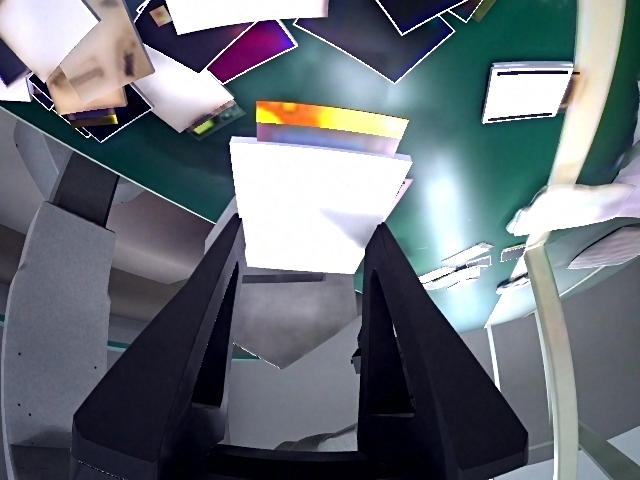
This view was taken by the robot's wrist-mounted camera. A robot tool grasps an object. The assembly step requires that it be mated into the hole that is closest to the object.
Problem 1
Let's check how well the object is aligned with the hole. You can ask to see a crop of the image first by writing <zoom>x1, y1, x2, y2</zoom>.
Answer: <zoom>180, 30, 470, 320</zoom>
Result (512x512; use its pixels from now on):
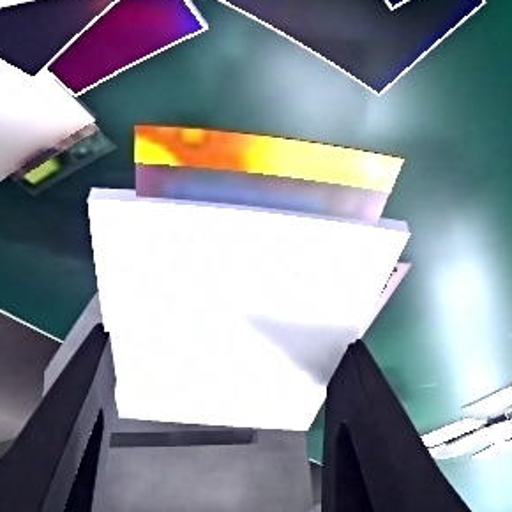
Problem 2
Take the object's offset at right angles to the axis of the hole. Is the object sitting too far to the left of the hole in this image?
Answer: No
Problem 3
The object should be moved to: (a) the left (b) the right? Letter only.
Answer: a
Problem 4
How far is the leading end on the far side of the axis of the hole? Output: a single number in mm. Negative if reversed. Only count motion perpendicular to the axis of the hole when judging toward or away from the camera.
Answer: -0.6
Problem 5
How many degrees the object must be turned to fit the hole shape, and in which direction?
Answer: 6° counterclockwise
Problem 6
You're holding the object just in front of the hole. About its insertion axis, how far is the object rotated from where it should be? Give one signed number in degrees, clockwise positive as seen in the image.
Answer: +6°
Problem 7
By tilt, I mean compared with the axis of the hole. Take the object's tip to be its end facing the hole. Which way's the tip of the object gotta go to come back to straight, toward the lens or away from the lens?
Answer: Away
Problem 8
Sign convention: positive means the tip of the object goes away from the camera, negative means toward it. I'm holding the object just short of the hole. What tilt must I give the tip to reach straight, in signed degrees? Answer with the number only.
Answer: 7
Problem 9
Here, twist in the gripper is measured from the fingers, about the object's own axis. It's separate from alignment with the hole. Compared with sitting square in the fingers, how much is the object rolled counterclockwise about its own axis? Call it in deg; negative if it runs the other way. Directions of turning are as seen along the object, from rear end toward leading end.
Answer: +1
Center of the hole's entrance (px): [173, 439]
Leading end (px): [214, 420]
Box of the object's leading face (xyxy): [121, 408, 304, 431]
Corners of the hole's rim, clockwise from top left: [89, 433], [256, 429], [258, 443], [88, 447]
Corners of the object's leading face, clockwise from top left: [122, 408], [304, 421], [304, 431], [121, 418]
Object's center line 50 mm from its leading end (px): [243, 273]
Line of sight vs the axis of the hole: 18°
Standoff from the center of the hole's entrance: 20.5 mm
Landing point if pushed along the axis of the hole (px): [208, 445]
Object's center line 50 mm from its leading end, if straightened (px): [241, 303]
